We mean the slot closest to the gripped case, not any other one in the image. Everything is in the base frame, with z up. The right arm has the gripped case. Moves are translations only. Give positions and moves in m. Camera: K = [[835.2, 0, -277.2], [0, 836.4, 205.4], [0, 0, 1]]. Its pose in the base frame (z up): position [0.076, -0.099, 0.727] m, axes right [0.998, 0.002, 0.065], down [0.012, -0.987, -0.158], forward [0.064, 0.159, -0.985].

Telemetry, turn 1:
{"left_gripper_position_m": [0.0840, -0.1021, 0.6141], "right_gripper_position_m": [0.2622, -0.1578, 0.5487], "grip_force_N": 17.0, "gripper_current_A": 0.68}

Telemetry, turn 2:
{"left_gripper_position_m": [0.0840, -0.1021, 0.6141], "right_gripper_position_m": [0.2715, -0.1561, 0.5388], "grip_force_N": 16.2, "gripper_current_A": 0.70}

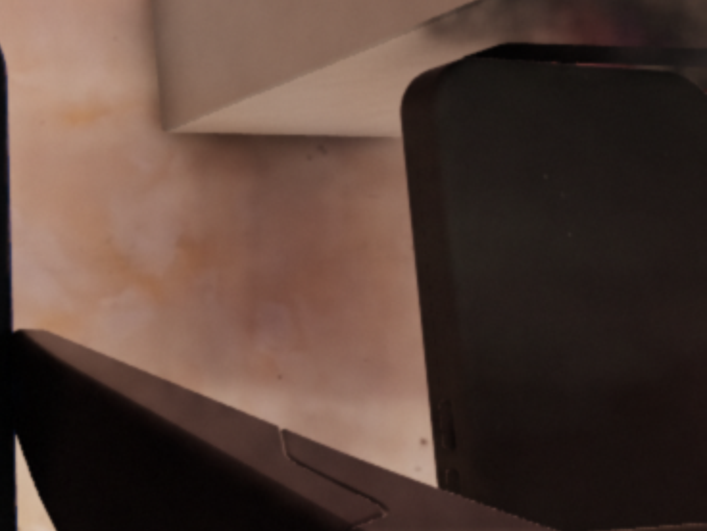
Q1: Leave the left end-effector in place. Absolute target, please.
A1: [0.0840, -0.1021, 0.6141]
